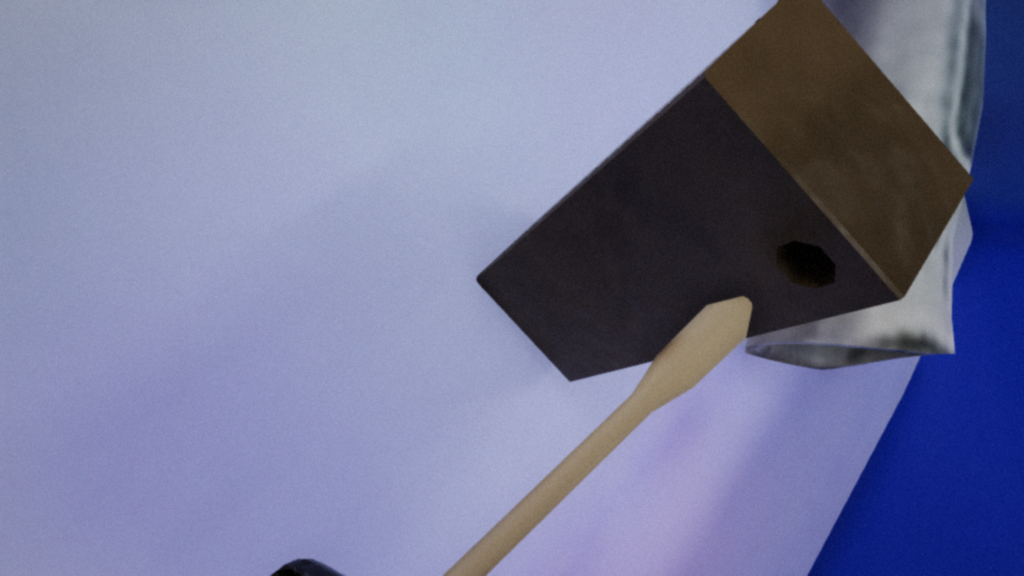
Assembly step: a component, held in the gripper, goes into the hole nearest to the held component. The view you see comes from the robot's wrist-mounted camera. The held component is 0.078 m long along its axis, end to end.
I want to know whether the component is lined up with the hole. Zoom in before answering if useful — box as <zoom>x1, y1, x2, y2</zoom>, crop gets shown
<zoom>520, 136, 960, 576</zoom>
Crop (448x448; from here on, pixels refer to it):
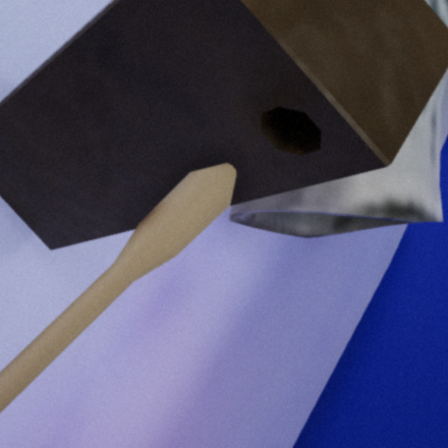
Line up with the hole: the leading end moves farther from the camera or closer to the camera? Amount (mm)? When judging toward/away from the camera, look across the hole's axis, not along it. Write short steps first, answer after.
Leading end at (229, 169), hole at (290, 131)
Gap along the axis ≈ 3.3 mm
Pushed straight in, it lands at (245, 148)
Its miss has a component of 37.7 px farther from the camera
Scale that way ≈ 6.97 px/mm
Offset = 37.7 / 6.97 = 5.4 mm
Answer: Closer, 5.4 mm
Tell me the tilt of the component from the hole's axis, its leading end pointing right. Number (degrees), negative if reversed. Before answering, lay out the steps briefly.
Leading end at (229, 169)
20 mm back along its center line: (91, 304)
If it were straight, that would be at (117, 317)
The difference has a component of 30.3 px left
At about 11.74 px/mm, that's 30.3 / 11.74 = 2.6 mm
Its rear end leans asin(2.6 / 20) = 7° that way, so its leading end points right
Answer: 7
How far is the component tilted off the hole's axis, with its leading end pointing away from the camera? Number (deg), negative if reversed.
-6
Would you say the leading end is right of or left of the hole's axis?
Left
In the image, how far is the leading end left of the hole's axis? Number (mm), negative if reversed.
2.4
